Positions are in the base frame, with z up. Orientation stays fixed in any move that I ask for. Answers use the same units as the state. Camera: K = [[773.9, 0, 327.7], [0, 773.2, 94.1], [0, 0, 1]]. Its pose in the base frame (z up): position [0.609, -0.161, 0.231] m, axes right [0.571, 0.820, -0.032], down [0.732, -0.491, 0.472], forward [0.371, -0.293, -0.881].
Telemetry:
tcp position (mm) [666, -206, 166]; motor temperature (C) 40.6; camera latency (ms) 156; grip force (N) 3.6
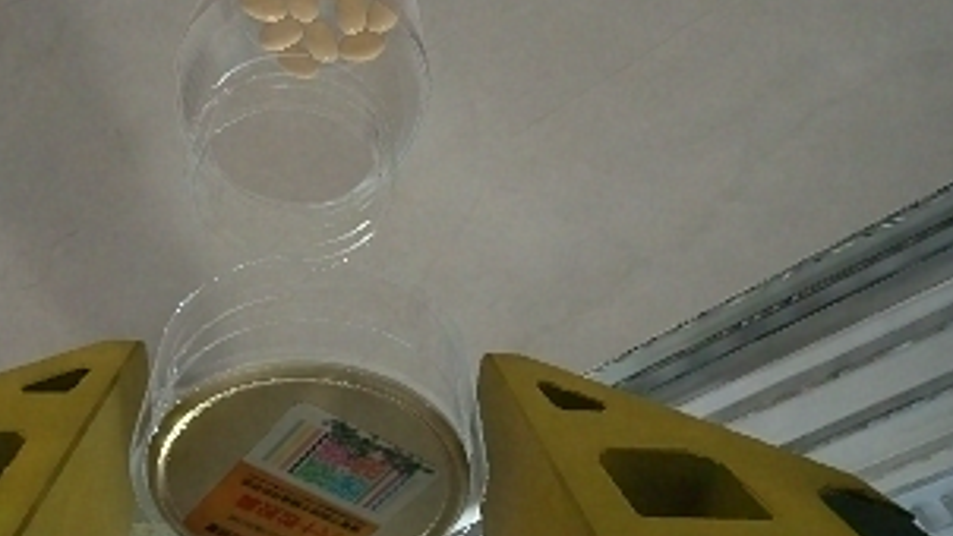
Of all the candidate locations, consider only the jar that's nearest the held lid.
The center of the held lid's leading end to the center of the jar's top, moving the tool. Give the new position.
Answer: [658, -207, 135]
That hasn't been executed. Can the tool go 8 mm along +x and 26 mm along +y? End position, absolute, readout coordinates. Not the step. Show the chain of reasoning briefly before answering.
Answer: Now at [666, -206, 166]
Move by [8, 26, 0]
x: 666 + 8 = 674
y: -206 + 26 = -180
z: 166 + 0 = 166
=> [674, -180, 166]
